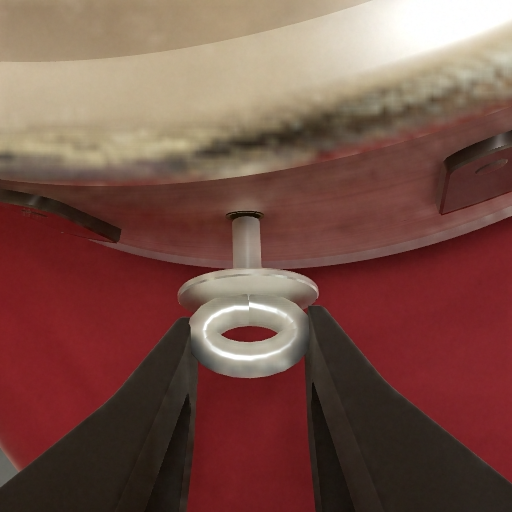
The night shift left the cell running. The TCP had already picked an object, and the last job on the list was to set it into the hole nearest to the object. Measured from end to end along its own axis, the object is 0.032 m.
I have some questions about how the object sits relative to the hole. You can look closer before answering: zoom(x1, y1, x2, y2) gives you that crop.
zoom(150, 170, 370, 390)
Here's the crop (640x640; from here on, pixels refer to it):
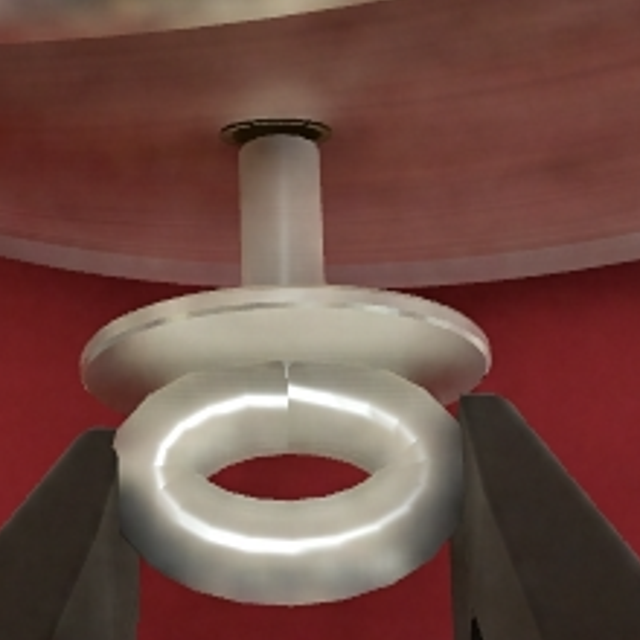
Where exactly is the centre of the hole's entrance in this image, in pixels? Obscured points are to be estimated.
(275, 137)
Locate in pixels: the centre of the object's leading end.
(279, 152)
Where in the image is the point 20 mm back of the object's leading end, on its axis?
(287, 426)
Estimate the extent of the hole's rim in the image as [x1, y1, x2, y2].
[231, 126, 320, 147]
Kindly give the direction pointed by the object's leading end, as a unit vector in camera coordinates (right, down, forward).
[-0.04, -0.92, 0.38]
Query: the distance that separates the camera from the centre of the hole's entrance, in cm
12.0 cm
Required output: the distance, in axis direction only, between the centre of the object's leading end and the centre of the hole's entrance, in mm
1
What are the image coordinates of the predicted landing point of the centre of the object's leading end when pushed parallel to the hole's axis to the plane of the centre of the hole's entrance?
(278, 137)
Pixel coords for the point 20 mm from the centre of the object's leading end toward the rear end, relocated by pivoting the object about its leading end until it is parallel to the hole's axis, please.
(285, 438)
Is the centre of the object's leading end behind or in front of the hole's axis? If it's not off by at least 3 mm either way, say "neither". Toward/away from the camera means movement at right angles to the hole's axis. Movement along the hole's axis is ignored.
neither
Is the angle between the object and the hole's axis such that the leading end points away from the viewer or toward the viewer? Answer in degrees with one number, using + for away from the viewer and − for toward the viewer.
12.6
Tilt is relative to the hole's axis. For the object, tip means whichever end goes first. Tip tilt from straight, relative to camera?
12.6° away from the camera.
